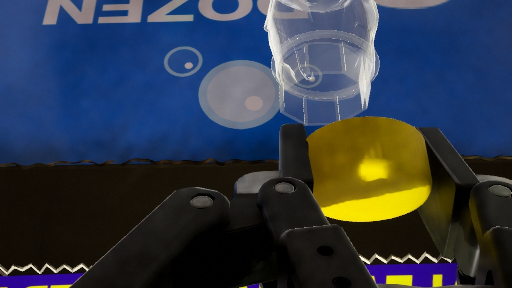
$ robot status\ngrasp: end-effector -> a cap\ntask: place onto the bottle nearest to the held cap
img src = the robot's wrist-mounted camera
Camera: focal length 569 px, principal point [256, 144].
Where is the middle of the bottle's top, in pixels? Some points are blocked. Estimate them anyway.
[324, 100]
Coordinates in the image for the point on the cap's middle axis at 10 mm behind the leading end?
[365, 180]
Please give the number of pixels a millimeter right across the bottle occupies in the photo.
3.2
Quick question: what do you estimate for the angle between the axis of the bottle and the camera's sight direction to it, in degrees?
53
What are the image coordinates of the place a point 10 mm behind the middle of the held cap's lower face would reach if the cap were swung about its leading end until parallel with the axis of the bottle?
[365, 180]
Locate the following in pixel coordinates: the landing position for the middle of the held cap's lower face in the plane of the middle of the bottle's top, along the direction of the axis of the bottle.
[354, 87]
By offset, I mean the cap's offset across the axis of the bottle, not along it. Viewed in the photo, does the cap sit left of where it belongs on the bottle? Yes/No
No
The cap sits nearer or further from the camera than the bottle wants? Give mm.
Nearer, 5 mm.
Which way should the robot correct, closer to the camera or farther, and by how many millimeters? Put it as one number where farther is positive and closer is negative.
+5 mm
